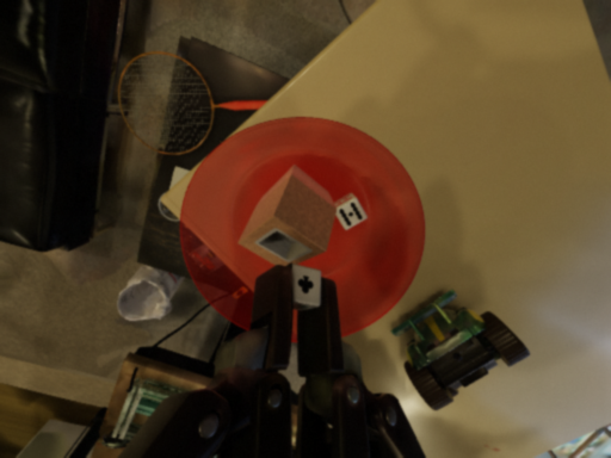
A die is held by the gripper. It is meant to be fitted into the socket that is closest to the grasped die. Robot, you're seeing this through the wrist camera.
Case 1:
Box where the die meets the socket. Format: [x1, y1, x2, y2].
[220, 180, 370, 330]
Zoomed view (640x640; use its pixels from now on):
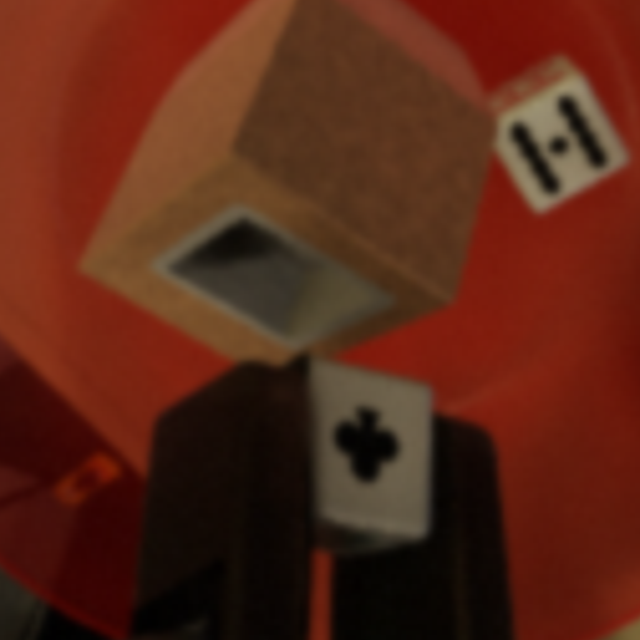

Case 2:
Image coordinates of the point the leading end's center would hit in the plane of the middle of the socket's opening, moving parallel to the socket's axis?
(351, 322)

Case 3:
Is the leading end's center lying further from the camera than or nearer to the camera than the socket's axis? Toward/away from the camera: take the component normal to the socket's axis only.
further

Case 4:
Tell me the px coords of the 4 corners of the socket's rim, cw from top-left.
(165, 268), (247, 213), (377, 298), (286, 342)

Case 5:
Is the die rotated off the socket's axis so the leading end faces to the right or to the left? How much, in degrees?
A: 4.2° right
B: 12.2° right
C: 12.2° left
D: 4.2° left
C

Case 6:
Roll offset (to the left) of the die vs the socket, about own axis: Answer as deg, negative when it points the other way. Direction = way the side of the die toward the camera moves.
6.0

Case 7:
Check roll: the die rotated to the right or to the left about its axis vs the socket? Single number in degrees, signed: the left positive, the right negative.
6.0

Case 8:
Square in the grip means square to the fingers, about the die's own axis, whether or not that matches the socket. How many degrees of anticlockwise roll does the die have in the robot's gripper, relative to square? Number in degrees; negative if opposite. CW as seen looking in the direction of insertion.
5.7

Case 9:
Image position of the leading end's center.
(332, 383)

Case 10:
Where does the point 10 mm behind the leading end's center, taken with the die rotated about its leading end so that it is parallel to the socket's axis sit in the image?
(305, 469)

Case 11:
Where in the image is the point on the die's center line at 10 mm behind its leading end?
(324, 477)

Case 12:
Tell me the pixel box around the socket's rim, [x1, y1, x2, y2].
[165, 213, 377, 342]

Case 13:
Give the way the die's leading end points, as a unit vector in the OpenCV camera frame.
[0.07, -0.89, 0.45]

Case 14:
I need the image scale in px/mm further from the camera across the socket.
4.7

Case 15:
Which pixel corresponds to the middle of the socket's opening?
(268, 283)

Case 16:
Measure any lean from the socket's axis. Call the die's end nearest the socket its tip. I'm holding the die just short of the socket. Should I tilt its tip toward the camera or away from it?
Away from the camera.

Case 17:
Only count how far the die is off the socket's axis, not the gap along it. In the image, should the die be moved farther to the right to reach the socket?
No

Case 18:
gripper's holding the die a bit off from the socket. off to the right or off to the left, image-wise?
to the right
